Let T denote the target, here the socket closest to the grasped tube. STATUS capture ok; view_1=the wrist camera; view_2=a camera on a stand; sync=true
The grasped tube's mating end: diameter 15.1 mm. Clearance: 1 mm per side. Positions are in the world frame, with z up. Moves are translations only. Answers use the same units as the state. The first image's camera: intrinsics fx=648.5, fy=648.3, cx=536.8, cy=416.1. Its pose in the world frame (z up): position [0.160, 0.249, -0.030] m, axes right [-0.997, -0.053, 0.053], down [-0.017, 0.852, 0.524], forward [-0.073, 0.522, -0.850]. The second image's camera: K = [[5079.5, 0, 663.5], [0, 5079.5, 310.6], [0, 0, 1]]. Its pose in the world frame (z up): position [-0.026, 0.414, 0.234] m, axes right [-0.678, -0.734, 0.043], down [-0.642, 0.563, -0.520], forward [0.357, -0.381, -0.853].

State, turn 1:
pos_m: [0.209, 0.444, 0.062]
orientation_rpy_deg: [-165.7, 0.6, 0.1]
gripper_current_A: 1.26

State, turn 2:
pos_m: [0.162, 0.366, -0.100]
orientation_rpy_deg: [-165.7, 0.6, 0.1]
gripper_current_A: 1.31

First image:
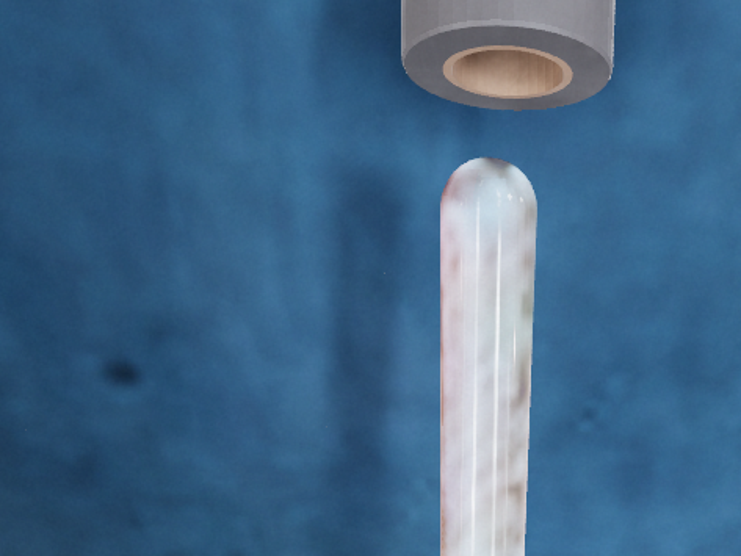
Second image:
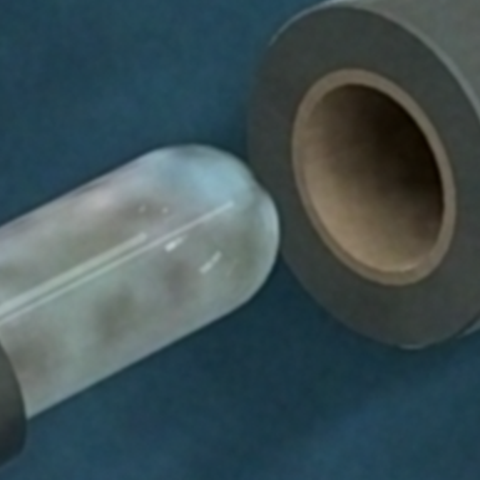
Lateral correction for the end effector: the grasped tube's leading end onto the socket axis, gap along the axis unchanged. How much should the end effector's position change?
[-0.003, 0.000, 0.000]
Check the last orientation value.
[-165.7, 0.6, 0.1]
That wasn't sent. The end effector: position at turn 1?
[0.209, 0.444, 0.062]
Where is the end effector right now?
[0.162, 0.366, -0.100]
